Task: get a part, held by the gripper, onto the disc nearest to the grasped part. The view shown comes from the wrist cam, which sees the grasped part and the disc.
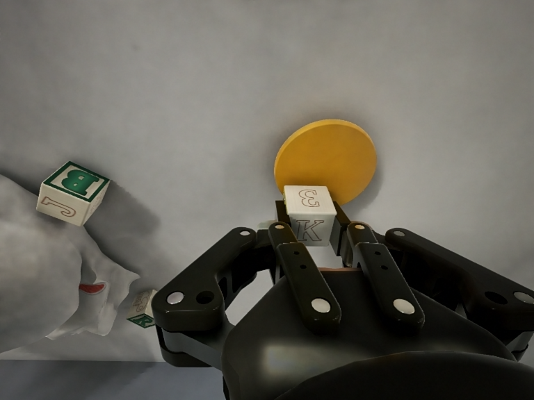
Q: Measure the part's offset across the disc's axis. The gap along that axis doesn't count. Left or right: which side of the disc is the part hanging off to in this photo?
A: left
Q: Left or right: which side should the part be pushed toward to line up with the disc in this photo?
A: right
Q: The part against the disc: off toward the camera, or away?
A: away
